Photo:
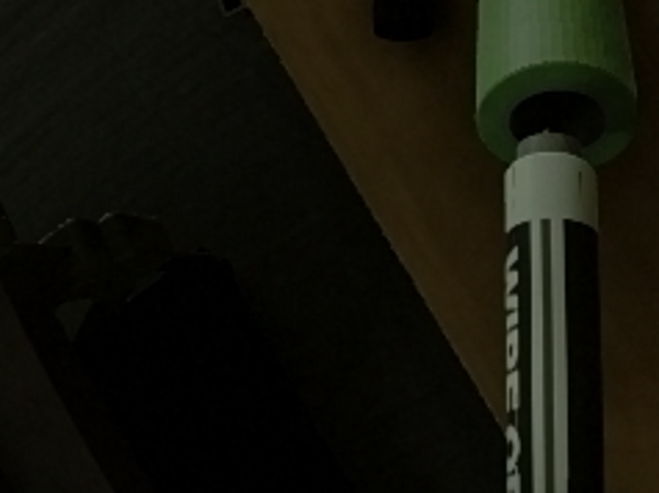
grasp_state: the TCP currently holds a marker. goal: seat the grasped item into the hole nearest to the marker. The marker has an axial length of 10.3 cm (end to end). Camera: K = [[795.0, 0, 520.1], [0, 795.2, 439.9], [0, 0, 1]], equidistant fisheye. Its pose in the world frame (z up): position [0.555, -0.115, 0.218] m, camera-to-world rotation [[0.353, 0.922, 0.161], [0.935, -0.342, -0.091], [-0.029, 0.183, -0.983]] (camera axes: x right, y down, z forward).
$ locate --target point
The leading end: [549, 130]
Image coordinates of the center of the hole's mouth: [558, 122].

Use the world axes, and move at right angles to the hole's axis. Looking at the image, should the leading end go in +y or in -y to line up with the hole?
+y
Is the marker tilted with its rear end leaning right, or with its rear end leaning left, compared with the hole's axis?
left
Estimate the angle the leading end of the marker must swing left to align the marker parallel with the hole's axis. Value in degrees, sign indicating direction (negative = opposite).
2
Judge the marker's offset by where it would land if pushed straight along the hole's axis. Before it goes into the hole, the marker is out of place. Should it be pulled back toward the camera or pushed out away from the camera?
Pushed out
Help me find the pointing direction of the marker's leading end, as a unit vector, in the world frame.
[-0.89, 0.32, -0.32]
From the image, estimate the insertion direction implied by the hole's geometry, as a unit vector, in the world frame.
[-0.81, 0.27, -0.52]
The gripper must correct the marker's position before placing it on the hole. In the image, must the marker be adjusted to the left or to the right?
To the right
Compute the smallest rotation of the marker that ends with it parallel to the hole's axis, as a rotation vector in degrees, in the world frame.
[-5, -12, 1]
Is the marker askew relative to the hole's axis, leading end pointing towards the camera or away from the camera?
towards
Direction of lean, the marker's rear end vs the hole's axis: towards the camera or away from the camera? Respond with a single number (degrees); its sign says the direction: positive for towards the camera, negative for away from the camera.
-13
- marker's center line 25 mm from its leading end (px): [552, 242]
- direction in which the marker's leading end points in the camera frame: [0.00, -0.99, 0.15]
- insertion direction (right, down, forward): [-0.02, -0.93, 0.36]
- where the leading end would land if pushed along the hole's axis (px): [548, 111]
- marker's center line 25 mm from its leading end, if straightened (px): [554, 228]
